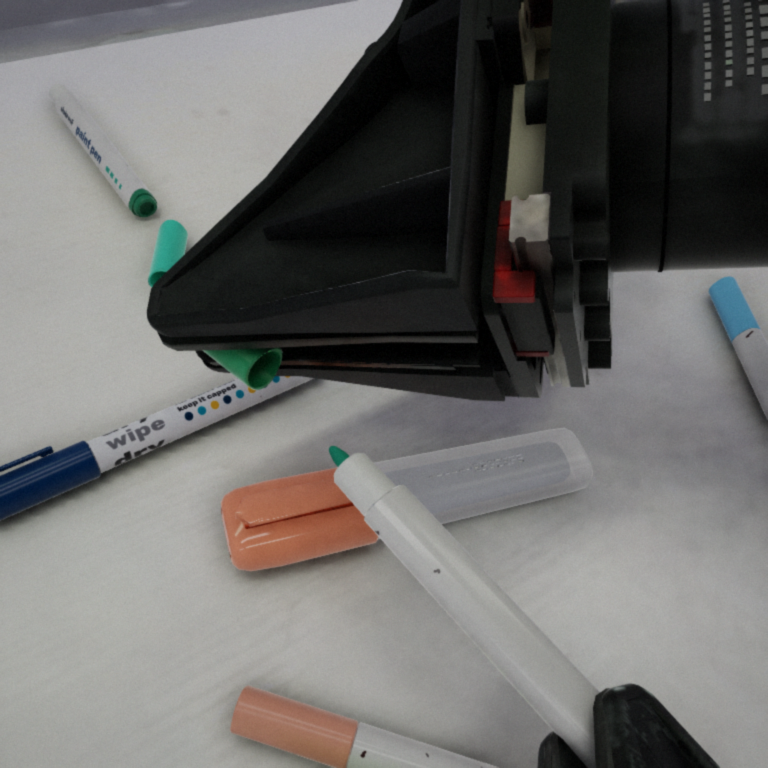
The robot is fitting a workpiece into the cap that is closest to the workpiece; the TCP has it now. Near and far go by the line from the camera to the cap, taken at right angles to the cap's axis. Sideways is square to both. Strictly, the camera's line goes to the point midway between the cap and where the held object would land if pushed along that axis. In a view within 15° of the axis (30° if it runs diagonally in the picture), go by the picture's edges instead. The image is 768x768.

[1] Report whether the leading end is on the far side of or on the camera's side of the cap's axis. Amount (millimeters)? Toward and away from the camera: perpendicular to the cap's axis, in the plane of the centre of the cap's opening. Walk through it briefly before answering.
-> Leading end at (330, 446), cap at (264, 369)
Gap along the axis ≈ 22.9 mm
Pushed straight in, it lands at (262, 393)
Its miss has a component of 13.4 px away from the camera
Scale that way ≈ 2.24 px/mm
Offset = 13.4 / 2.24 = 6.0 mm
Answer: far side, 6.0 mm

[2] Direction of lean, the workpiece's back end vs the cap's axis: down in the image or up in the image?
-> down

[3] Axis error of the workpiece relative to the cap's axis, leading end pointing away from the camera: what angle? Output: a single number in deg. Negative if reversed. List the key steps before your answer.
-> If it were straight, the workpiece would be seen about 65° from end-on
It's seen about 70° from end-on
Its back end leans 70 - 65 = 5° away from the camera, so its leading end points towards the camera
Answer: -5
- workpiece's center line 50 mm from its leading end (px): (485, 615)
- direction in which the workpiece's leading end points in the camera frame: [-0.66, -0.66, 0.35]
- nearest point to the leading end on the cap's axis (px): (334, 423)
